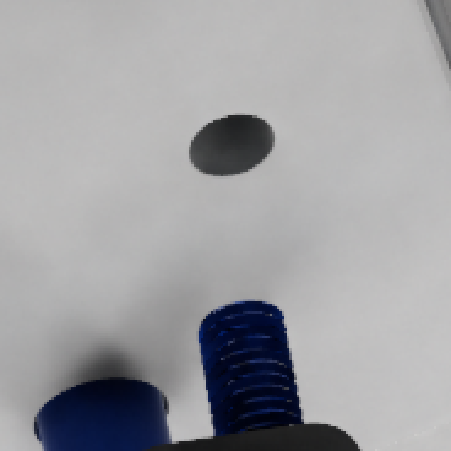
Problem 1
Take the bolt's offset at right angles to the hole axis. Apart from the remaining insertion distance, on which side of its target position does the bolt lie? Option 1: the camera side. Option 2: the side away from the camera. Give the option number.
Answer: 1

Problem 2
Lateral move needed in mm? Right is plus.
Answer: 3.8 mm

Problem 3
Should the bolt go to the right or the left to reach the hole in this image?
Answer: The right

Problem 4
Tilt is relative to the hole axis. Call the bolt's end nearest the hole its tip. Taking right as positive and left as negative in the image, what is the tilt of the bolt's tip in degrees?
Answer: 4°
